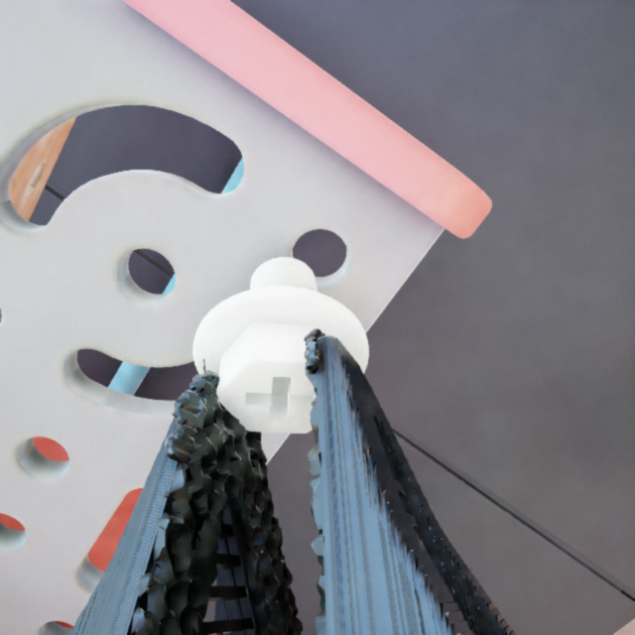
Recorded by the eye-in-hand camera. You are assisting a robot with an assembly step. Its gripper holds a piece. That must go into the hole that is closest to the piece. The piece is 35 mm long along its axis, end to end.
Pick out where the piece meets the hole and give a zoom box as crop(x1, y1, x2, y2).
crop(120, 170, 420, 470)
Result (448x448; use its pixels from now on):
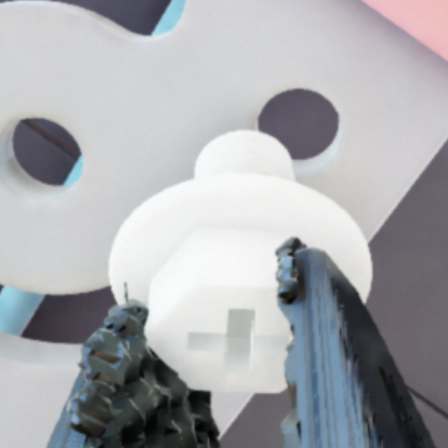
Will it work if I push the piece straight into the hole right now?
Not yet. Tilt the piece's tail end 22° up in the image, pivoting on its leading end. Move the piece 8.1 mm right. Then slide it straight in.
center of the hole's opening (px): (298, 132)
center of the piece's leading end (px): (246, 160)
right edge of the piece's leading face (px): (290, 159)
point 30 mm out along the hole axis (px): (298, 183)
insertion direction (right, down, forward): [0.00, -0.35, 0.94]
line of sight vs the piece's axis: 38°
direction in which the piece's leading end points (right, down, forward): [-0.03, -0.68, 0.74]
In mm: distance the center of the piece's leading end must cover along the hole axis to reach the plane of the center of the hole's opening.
Hard to tell from nearly end-on: roughly 9 to 23 mm. A side view would settle it.
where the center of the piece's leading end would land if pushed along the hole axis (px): (253, 133)
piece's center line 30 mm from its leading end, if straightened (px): (229, 230)
